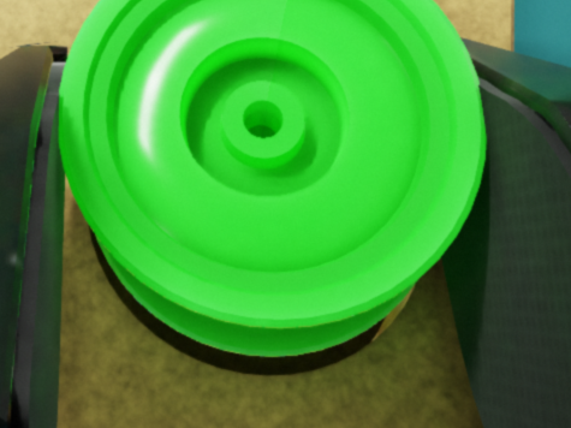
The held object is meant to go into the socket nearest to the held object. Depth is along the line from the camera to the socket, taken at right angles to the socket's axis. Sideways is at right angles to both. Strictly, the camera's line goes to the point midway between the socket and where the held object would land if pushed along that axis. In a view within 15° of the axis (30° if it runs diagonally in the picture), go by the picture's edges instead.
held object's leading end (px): (257, 174)
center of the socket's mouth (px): (253, 200)
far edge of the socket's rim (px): (304, 61)
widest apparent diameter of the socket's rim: 349 px
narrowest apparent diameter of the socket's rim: 315 px
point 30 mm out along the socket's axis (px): (299, 77)
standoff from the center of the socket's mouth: 7 mm
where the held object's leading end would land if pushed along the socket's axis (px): (248, 199)
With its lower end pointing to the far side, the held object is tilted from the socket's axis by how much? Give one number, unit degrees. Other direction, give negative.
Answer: 7
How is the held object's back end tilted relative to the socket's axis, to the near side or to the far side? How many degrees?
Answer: near side, 7°
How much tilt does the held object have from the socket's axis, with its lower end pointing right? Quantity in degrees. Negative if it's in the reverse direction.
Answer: 4
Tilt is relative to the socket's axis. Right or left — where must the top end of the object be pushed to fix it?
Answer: It must be pushed to the right.
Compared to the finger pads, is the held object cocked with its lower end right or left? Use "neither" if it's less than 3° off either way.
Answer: right
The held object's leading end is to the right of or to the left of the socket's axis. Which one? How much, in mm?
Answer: 0 mm
